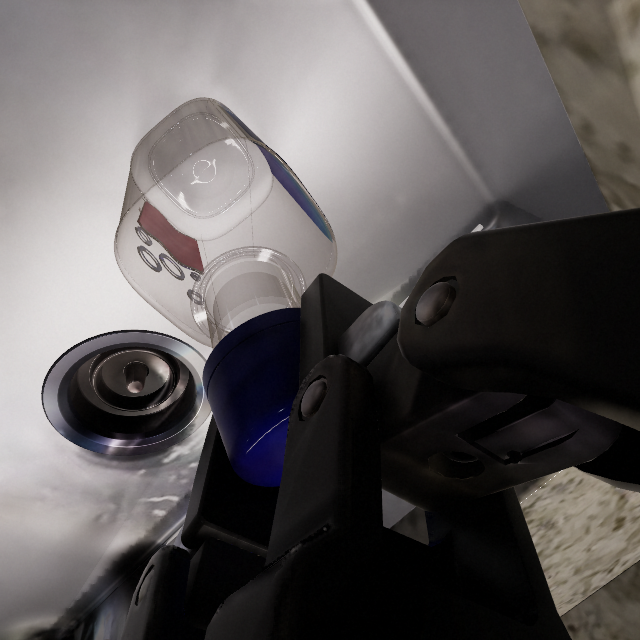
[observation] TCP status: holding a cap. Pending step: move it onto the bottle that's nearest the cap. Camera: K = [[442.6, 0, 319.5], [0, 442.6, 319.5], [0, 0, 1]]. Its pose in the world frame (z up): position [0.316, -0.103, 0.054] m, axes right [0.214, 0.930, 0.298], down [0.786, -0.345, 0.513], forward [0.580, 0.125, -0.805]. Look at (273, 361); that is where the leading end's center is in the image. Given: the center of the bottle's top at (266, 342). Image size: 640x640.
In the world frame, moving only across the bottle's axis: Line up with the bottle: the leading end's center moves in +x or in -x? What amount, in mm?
+x, 2 mm
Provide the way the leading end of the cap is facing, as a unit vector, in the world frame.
[-0.24, -0.08, -0.97]
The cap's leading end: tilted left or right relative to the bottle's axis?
Left
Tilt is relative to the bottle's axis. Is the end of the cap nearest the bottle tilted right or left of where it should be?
left
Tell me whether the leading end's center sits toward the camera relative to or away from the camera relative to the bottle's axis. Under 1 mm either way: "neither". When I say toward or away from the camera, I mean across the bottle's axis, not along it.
Toward
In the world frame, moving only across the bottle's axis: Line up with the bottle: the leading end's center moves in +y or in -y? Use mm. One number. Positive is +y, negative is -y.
0
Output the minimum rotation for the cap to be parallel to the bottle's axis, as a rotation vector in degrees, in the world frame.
[5, -14, 0]
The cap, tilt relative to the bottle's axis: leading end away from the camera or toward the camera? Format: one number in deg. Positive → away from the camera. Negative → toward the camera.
-14
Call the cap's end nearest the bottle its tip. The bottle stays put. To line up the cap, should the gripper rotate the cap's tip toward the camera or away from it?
Rotate the tip 14° away from the camera.
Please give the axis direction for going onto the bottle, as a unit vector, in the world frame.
[0.00, 0.00, -1.00]
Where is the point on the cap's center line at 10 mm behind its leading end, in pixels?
(290, 396)
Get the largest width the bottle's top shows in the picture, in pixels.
106 px
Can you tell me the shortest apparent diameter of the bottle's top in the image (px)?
85 px
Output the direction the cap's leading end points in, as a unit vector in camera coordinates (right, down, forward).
[-0.42, -0.65, 0.63]
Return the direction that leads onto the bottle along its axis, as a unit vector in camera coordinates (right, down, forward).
[-0.30, -0.51, 0.80]
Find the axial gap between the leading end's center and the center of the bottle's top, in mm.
11 mm
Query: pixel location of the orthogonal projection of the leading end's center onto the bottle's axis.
(275, 369)
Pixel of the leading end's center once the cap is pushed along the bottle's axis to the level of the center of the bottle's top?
(264, 335)
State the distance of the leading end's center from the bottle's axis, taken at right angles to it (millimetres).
2 mm
